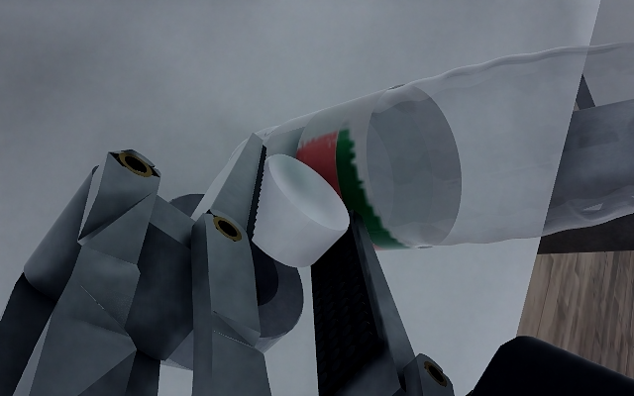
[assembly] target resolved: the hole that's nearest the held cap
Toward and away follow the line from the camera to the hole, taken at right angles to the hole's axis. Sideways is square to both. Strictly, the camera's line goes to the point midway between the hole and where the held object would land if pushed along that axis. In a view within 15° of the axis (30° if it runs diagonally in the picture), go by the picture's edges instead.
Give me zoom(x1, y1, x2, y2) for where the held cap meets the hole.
zoom(130, 150, 360, 380)
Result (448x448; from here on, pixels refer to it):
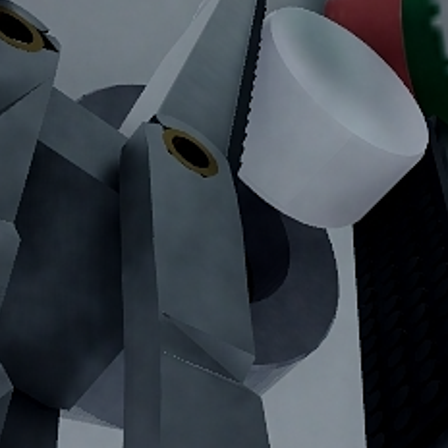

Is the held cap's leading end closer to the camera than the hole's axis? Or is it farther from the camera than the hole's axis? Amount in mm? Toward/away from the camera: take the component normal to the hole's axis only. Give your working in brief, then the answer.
Leading end at [281, 154], hole at [206, 214]
Gap along the axis ≈ 20.9 mm
Pushed straight in, it lands at [210, 227]
Its miss has a component of 7.2 px closer to the camera
Scale that way ≈ 3.54 px/mm
Offset = 7.2 / 3.54 = 2.0 mm
Answer: Closer, 2.0 mm

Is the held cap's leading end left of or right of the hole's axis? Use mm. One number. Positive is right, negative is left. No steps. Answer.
2.1

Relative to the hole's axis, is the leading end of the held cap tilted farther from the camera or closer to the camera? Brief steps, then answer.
If it were straight, the held cap would be seen about 58° from end-on
It's seen about 63° from end-on
Its rear end leans 63 - 58 = 5° farther from the camera, so its leading end points closer to the camera
Answer: Closer
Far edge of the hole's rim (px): [248, 172]
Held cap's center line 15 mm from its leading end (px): [338, 93]
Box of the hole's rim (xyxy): [114, 132, 289, 303]
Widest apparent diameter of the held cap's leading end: 198 px
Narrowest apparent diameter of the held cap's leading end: 92 px
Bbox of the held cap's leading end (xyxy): [199, 82, 357, 233]
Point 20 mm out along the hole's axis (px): [273, 144]
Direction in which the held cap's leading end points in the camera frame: [-0.64, 0.67, 0.37]
